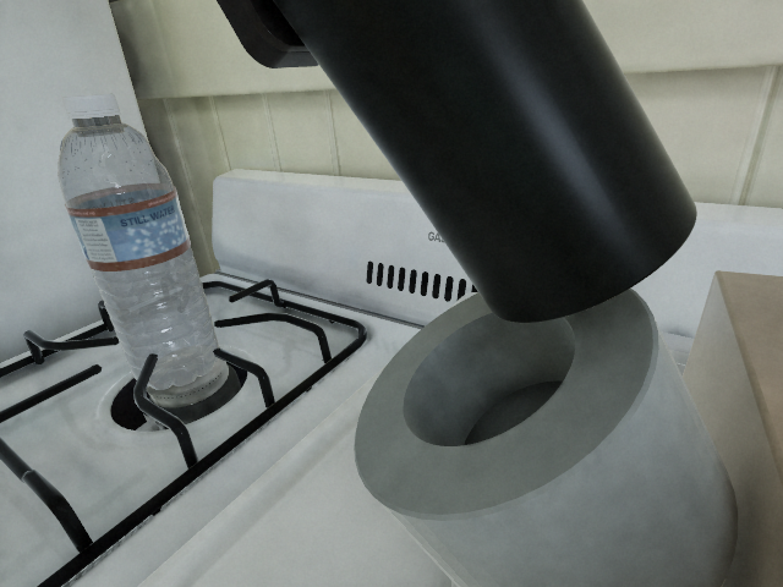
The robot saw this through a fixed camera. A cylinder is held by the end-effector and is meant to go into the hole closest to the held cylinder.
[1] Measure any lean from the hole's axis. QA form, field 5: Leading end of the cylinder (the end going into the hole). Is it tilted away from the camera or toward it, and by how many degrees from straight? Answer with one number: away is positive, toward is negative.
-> -3.6°
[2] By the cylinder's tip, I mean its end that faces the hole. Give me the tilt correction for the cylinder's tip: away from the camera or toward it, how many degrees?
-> Away from the camera, 3.6°
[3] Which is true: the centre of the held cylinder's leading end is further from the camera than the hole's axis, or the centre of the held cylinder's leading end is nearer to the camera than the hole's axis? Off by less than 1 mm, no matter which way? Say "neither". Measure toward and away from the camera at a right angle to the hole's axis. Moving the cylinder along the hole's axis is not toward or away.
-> neither
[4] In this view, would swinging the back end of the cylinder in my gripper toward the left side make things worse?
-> Yes
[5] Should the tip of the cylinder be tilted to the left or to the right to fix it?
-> The tip should be tilted to the left.
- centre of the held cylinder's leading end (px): (580, 256)
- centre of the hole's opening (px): (481, 367)
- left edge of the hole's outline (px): (402, 409)
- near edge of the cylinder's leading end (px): (627, 294)
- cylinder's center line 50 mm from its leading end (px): (437, 25)
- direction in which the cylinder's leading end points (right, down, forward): [0.60, 0.76, 0.27]
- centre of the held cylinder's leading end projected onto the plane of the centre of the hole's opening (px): (605, 304)
